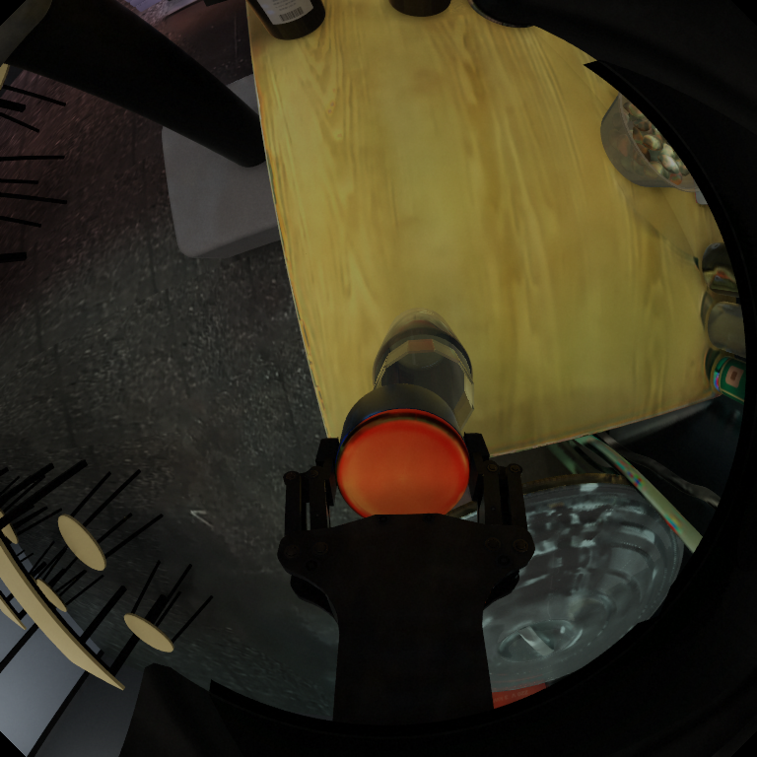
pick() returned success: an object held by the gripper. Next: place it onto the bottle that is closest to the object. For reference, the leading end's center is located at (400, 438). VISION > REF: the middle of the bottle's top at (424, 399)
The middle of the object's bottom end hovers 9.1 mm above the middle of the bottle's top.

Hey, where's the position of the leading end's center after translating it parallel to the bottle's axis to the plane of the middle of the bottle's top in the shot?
(401, 431)
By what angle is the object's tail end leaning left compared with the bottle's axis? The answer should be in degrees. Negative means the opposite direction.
-4
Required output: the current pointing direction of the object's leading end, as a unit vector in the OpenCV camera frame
[0.03, -0.25, 0.97]
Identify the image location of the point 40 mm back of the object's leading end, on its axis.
(403, 476)
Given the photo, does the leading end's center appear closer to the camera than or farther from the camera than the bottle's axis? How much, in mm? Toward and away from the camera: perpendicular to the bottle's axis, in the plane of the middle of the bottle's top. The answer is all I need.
Farther, 19.5 mm
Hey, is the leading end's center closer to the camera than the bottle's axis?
No
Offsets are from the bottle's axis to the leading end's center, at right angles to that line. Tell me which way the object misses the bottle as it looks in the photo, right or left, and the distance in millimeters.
Left, 12.4 millimeters
